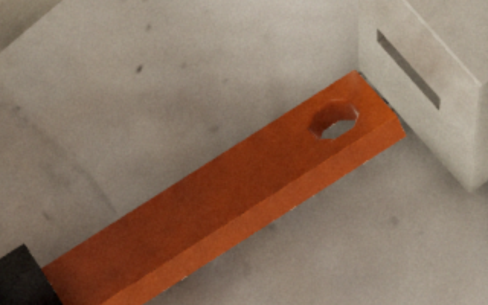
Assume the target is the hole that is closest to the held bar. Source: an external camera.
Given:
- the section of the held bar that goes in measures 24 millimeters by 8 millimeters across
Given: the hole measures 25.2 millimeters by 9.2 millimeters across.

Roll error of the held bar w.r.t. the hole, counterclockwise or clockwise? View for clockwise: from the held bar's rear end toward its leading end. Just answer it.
counterclockwise
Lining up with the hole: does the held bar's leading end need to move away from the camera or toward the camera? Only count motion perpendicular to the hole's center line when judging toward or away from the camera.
away
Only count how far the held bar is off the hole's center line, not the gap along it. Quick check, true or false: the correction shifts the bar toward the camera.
False
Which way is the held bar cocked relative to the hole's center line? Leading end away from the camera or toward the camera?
toward
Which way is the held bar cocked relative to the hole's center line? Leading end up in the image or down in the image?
down
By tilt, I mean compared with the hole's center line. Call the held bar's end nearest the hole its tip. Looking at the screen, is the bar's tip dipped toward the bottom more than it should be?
Yes
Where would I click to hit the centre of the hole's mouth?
(408, 69)
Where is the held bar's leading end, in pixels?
(380, 102)
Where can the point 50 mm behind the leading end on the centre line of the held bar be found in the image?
(216, 206)
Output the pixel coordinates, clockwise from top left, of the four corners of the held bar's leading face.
(354, 68), (397, 115), (407, 136), (364, 89)
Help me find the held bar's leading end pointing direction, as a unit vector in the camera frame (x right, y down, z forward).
[0.84, -0.53, 0.08]
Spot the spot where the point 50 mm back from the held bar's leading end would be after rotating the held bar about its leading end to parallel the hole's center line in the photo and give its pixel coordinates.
(227, 220)
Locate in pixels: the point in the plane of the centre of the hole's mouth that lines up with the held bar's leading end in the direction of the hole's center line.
(415, 75)
